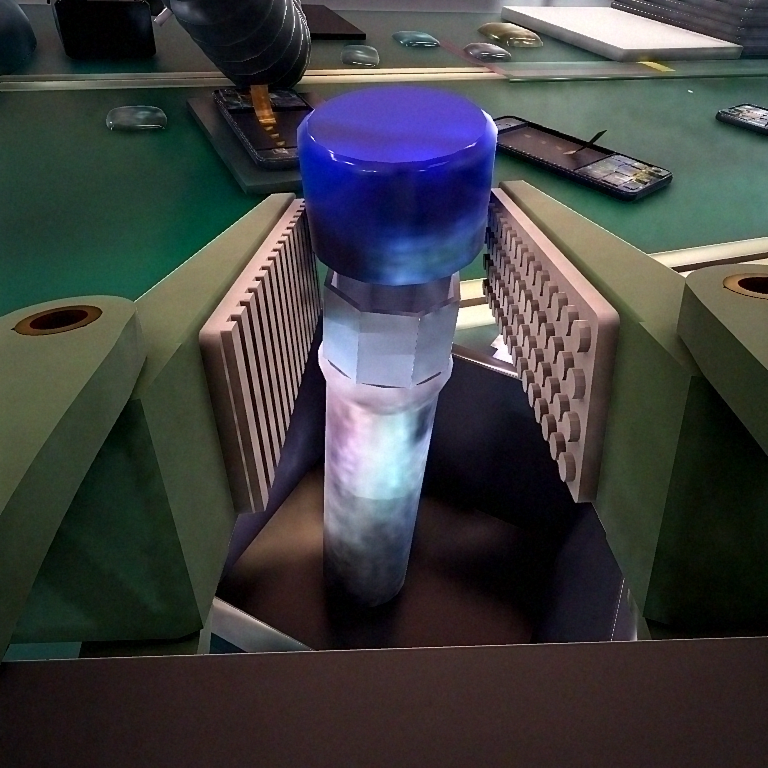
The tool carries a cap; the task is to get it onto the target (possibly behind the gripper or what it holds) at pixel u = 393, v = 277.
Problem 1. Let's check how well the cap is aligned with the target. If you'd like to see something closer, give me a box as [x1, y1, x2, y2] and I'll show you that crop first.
[240, 60, 550, 370]
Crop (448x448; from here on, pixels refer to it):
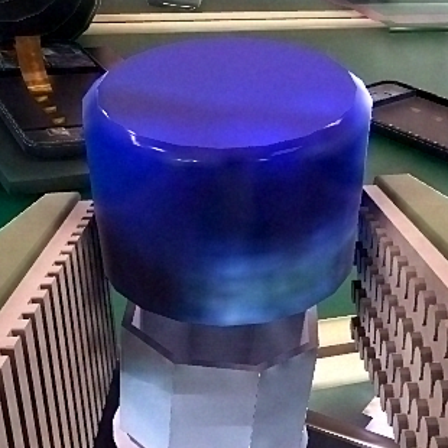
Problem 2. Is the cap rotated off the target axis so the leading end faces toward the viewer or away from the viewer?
away
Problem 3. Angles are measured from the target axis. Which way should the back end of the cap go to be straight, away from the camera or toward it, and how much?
Away from the camera, 6 degrees.
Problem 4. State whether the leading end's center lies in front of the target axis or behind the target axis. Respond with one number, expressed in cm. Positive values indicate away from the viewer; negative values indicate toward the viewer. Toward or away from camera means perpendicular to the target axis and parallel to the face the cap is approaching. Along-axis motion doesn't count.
0.22
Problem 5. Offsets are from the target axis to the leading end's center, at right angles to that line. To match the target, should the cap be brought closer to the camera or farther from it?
Closer
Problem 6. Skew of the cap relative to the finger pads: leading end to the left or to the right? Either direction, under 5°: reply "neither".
neither
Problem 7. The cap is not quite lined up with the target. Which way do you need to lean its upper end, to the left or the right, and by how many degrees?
To the right, 5°
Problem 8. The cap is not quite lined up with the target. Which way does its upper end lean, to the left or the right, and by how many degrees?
To the left, 5°
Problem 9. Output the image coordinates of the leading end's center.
[227, 248]
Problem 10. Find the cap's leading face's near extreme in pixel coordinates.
[220, 326]
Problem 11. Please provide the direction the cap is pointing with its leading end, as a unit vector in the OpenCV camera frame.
[0.02, 0.69, 0.73]
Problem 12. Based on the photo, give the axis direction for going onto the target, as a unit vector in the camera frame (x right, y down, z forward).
[-0.08, 0.76, 0.65]
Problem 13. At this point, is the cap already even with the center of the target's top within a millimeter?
no
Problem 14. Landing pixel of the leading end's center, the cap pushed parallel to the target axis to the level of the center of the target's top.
[221, 305]
